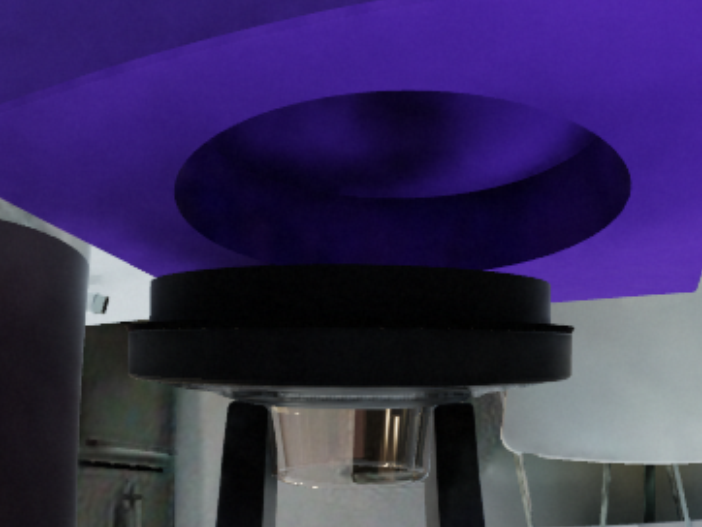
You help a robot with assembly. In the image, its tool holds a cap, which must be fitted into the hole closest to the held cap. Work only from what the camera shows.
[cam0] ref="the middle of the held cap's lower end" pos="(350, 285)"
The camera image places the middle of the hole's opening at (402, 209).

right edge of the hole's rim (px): (620, 212)
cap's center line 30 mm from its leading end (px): (349, 456)
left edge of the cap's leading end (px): (158, 286)
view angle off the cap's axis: 85°
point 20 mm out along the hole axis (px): (404, 315)
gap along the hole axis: 15 mm
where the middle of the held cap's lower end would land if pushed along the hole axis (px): (350, 208)
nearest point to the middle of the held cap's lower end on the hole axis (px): (404, 285)

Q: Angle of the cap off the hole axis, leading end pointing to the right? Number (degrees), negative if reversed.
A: 1

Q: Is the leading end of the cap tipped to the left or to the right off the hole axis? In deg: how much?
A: right, 1°

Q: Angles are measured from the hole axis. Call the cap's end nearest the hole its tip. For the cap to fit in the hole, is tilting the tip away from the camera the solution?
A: Yes

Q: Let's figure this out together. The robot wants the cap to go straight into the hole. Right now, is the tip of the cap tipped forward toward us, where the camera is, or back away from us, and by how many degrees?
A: Forward toward us, 12 degrees.

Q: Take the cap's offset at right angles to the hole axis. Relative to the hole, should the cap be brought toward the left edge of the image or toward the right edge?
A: It should be brought toward the right edge.

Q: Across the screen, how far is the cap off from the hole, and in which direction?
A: 9 mm to the left
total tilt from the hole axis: 12°
